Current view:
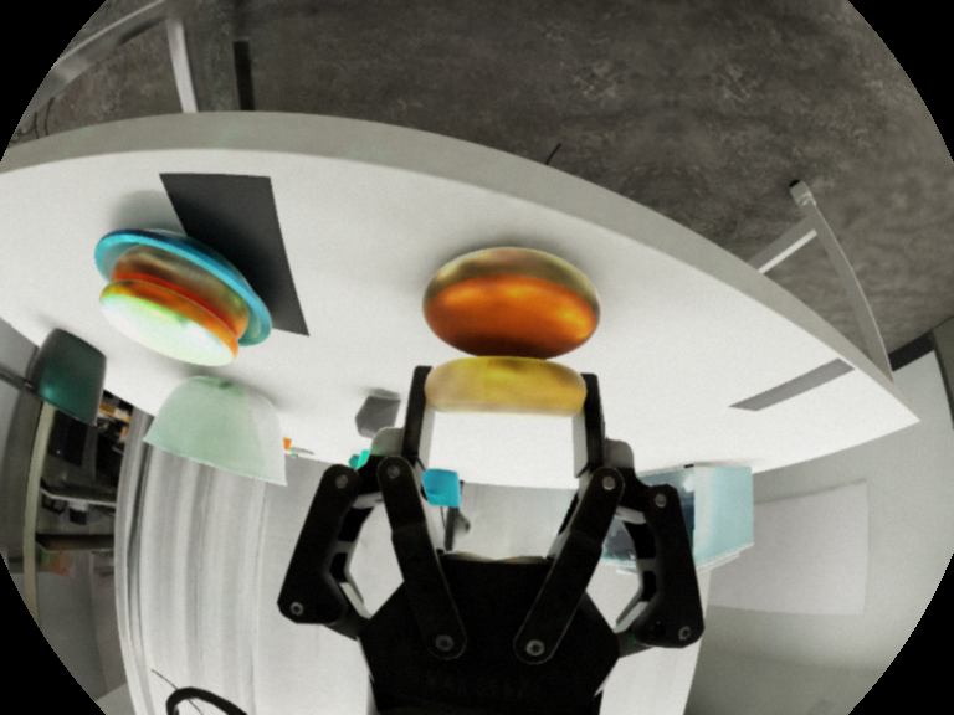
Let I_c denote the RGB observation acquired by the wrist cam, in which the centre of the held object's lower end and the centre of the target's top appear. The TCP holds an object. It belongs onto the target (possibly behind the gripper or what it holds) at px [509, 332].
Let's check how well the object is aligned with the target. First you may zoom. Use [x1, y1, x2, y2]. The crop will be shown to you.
[430, 210, 710, 490]
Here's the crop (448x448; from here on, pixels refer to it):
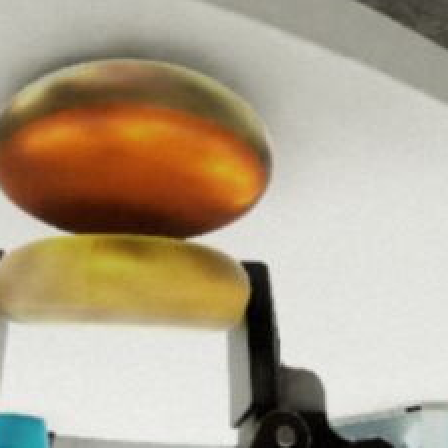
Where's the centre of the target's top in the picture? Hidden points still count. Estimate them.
x=126, y=195
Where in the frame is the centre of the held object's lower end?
x=125, y=253
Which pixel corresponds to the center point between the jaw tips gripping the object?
x=123, y=260
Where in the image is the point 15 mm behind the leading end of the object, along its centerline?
x=122, y=314
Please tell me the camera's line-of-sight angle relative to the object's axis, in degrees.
79°
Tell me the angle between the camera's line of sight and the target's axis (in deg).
61°
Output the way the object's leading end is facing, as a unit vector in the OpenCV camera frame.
[0.06, -0.98, 0.21]
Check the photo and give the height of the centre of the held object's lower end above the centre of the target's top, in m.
0.0071 m
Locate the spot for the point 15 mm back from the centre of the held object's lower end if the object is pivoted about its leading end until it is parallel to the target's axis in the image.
x=122, y=311
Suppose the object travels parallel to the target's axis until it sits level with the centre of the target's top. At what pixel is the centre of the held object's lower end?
x=126, y=227
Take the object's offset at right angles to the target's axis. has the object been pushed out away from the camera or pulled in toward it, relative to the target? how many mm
pushed out away from the camera, 17.0 mm
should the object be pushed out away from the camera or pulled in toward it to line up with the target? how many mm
pulled in toward the camera, 17.0 mm
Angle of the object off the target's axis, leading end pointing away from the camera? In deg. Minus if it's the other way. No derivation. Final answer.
-12
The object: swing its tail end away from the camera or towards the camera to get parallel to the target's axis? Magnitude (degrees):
Towards, 12°
